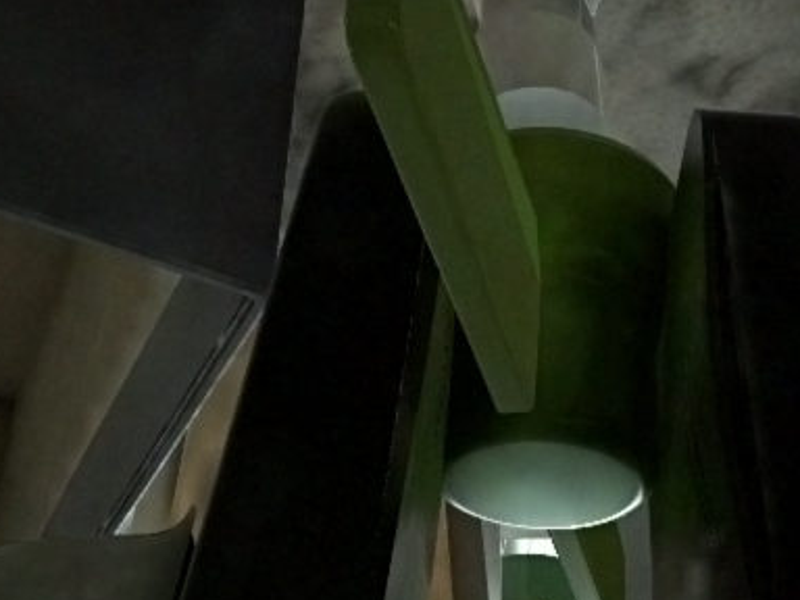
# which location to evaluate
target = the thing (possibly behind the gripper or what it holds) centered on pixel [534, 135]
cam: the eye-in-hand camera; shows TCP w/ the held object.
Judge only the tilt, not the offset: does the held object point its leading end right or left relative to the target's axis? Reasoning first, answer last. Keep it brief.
Leading end at (547, 200)
20 mm back along its center line: (535, 480)
If it were straight, that would be at (561, 486)
The difference has a component of 25.6 px left
At about 18.16 px/mm, that's 25.6 / 18.16 = 1.4 mm
Its tail end leans asin(1.4 / 20) = 4° that way, so its leading end points right
=> right
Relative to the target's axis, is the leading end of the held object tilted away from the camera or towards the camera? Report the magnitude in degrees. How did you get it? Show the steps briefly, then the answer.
If it were straight, the held object would be seen about 52° from end-on
It's seen about 50° from end-on
Its tail end leans 52 - 50 = 2° towards the camera, so its leading end points away from the camera
=> 2 degrees away
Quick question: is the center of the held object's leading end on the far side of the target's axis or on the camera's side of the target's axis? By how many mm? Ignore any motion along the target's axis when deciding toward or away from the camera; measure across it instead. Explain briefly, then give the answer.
Leading end at (547, 200), target at (534, 135)
Gap along the axis ≈ 7.4 mm
Pushed straight on, it lands at (543, 115)
Its miss has a component of 19.4 px towards the camera
Scale that way ≈ 9.49 px/mm
Offset = 19.4 / 9.49 = 2.0 mm
=> 2.0 mm to the camera's side
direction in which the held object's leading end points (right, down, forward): [0.06, -0.79, 0.61]
